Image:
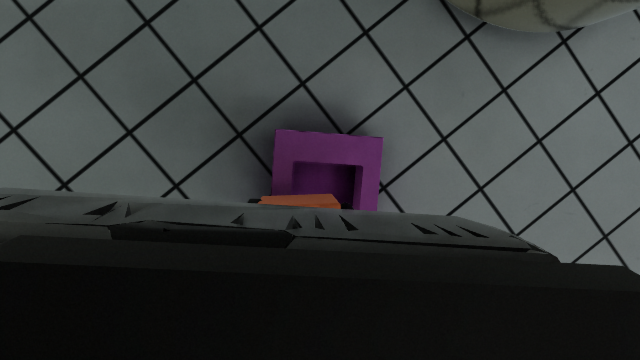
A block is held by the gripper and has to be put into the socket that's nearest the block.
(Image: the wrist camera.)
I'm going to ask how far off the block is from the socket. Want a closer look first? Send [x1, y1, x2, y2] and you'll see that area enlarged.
[200, 110, 440, 350]
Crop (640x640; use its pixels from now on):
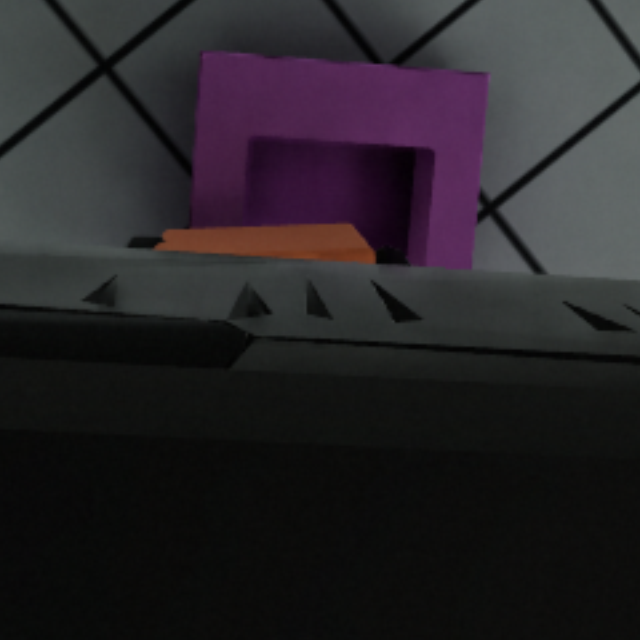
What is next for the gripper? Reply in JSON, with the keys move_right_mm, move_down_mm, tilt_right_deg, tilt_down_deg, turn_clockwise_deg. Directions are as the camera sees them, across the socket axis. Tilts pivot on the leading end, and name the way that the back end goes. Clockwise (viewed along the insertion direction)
{"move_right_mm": 14.7, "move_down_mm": -13.6, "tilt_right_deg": 1, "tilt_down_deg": 1, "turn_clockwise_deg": 6}
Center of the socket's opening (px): (335, 233)
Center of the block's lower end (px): (261, 317)
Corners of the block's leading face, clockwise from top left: (162, 229), (353, 222), (358, 403), (170, 412)
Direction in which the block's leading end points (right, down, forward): [-0.07, -0.09, 0.99]
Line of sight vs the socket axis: 11°
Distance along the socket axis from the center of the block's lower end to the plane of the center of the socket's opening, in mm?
Unclear from nearly end-on: about 0 to 17 mm. A side view would help.
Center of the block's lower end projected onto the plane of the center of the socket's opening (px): (259, 304)
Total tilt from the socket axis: 2°
